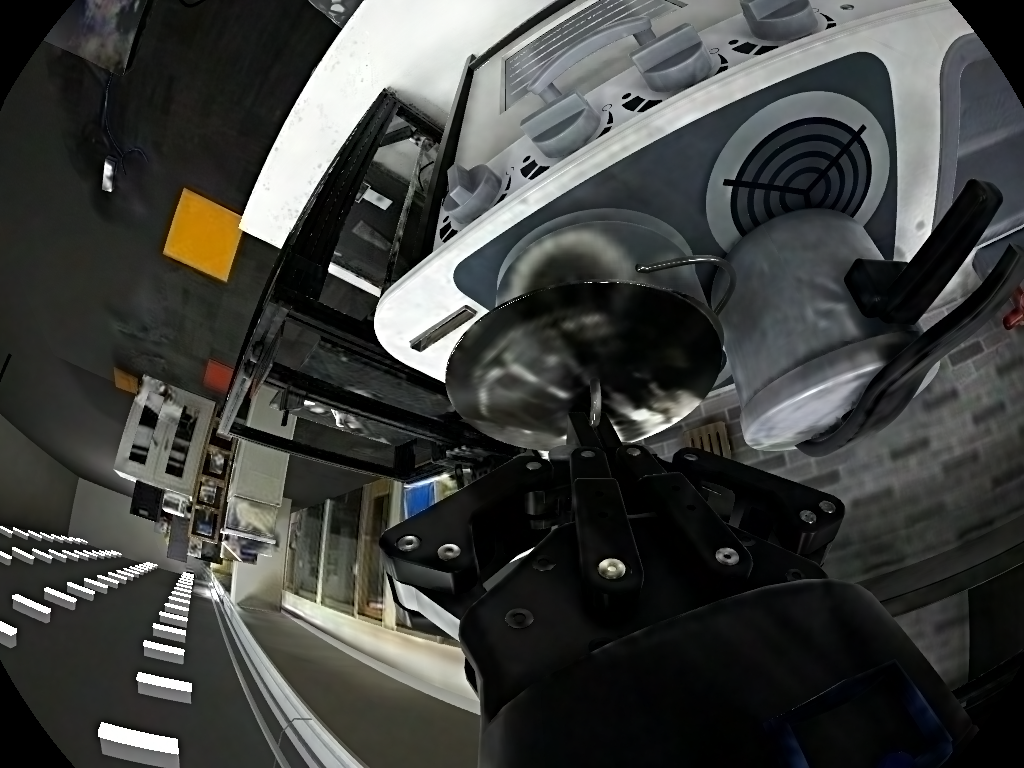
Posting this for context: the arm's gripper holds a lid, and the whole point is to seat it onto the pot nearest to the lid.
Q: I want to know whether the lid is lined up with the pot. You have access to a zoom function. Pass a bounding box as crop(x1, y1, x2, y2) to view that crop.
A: crop(200, 0, 810, 610)
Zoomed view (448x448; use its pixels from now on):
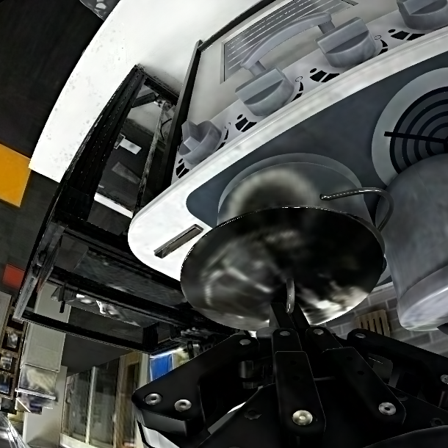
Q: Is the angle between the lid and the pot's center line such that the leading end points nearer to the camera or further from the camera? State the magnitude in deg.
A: 6.9 degrees further
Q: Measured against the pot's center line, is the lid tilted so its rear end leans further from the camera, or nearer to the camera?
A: nearer
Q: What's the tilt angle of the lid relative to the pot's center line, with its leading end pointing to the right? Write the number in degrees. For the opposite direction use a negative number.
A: -1.2
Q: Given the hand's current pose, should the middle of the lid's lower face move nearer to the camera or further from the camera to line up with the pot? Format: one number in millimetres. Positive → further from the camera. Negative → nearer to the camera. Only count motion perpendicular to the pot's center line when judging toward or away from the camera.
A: +23.5
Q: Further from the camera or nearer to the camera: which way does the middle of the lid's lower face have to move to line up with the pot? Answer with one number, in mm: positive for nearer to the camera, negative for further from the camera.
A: -23.5
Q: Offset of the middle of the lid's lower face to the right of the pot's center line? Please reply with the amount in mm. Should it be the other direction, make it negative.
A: -11.6
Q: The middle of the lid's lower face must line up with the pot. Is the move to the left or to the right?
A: right
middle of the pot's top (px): [300, 269]
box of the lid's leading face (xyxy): [180, 205, 382, 330]
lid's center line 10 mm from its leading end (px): [285, 298]
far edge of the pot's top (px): [302, 304]
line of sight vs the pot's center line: 60.0 degrees
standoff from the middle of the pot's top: 22.0 mm
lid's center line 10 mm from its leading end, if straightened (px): [285, 299]
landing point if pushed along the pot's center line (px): [280, 253]
